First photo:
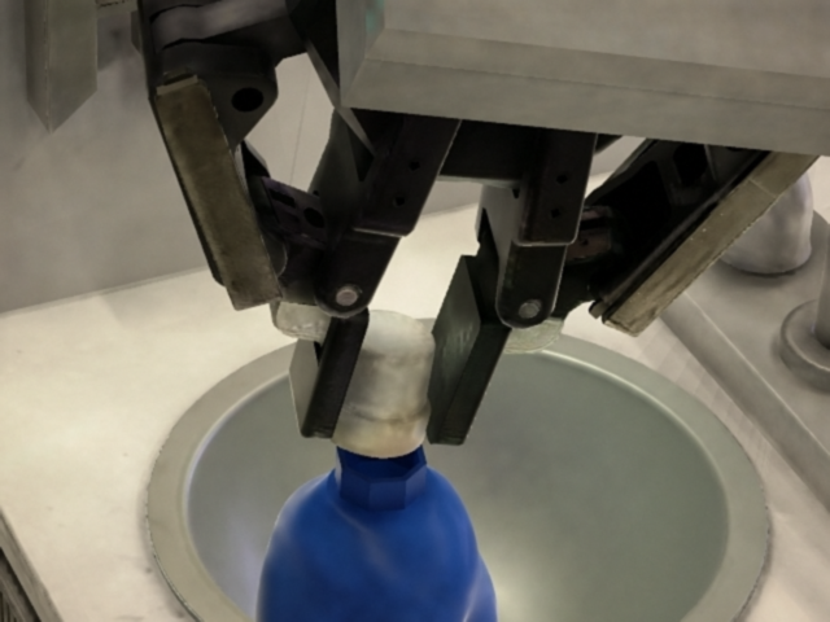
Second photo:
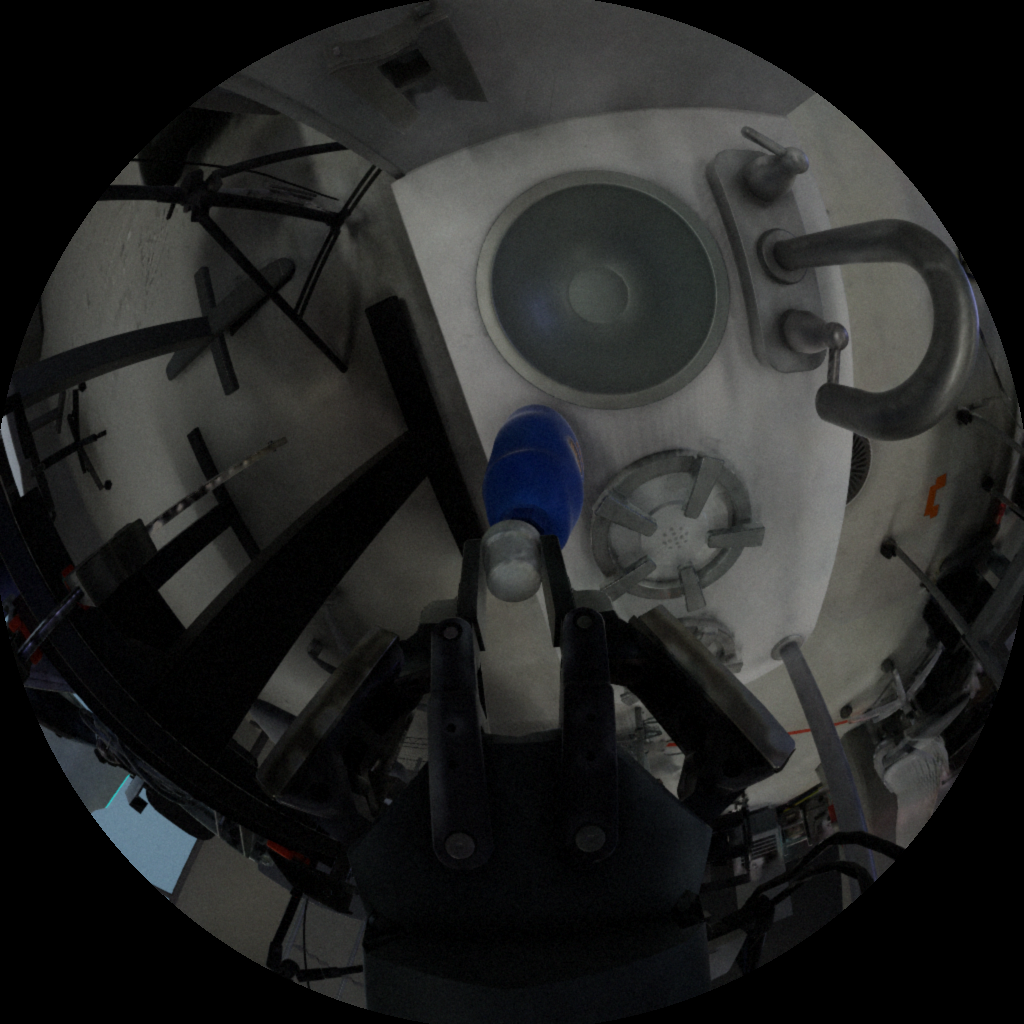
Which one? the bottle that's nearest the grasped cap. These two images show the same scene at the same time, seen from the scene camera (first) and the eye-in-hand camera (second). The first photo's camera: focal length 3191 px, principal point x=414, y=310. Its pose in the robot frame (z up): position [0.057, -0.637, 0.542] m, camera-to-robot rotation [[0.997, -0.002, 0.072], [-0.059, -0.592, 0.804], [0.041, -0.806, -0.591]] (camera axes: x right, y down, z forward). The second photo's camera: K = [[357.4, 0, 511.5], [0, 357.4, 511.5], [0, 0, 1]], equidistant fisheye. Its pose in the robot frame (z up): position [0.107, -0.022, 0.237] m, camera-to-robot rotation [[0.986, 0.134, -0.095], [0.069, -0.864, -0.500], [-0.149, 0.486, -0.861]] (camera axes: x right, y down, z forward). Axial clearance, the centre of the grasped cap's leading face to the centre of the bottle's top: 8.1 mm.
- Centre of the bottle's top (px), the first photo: x=381, y=454
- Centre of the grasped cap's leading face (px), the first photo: x=367, y=423
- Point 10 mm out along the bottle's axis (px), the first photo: x=382, y=417
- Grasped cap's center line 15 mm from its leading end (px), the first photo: x=383, y=367
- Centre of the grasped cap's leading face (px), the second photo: x=511, y=546
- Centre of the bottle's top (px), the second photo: x=521, y=536
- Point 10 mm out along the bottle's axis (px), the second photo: x=518, y=550
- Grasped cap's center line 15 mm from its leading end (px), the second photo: x=513, y=568
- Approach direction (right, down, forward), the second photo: [0.15, -0.49, 0.86]
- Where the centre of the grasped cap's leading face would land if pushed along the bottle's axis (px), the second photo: x=514, y=535
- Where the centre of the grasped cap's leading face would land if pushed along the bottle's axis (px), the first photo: x=366, y=453
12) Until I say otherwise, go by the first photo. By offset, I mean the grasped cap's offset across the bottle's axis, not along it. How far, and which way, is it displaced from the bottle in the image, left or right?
3.2 mm left
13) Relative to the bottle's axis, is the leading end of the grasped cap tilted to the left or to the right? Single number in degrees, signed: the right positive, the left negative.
-10.9
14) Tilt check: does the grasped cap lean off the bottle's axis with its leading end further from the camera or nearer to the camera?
Nearer
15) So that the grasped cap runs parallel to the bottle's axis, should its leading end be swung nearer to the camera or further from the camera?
Further
